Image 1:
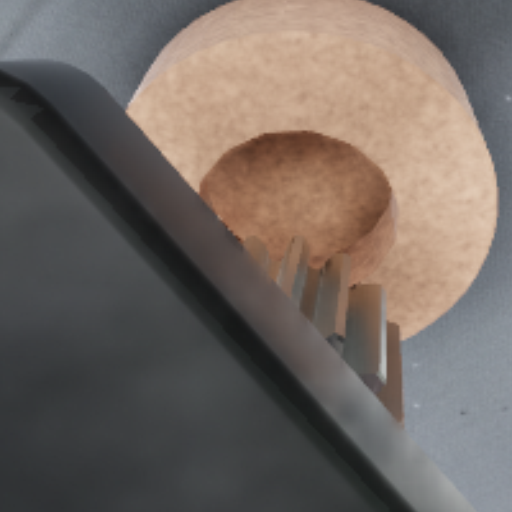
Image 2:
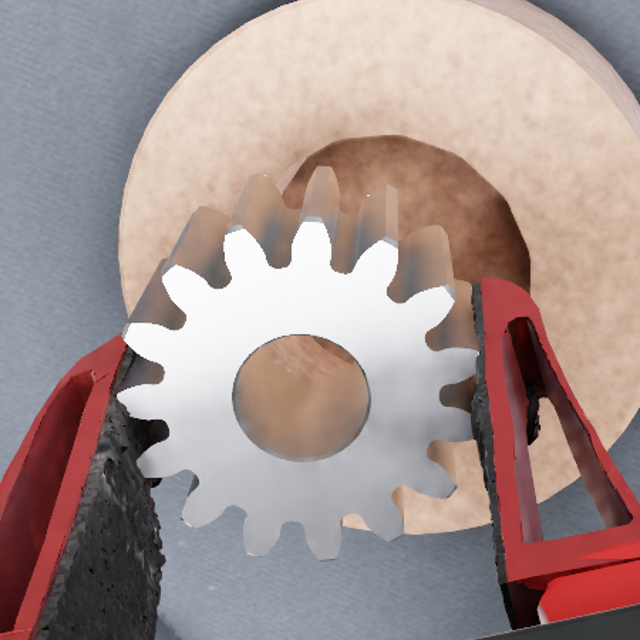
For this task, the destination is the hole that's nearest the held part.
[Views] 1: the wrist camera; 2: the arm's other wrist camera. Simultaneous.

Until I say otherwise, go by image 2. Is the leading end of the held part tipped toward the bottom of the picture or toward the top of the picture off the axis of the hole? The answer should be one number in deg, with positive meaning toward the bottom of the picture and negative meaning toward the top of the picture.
-1
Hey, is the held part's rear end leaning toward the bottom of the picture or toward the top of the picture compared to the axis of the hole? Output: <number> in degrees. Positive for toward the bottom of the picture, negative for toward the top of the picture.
1
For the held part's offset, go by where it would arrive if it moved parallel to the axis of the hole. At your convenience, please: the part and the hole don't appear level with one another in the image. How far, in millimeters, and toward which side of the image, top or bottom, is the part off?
Toward the top, 2.8 mm
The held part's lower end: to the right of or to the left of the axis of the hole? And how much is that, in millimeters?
3.3 mm left
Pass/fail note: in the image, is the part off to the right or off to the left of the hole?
Off to the left
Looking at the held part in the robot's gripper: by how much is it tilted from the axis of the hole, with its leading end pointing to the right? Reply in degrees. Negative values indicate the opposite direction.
-11
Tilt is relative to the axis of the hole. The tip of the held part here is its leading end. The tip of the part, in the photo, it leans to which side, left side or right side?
left
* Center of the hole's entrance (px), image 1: (296, 220)
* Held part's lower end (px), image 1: (283, 338)
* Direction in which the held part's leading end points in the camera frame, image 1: [0.12, -0.29, 0.95]
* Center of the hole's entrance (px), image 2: (386, 279)
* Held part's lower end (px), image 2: (313, 323)
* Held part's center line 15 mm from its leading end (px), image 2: (307, 365)
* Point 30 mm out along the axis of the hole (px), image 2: (340, 342)
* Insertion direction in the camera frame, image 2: [0.17, -0.30, 0.94]
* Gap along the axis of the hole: 31.0 mm
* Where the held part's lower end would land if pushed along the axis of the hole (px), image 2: (364, 260)
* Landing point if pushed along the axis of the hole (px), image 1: (292, 235)
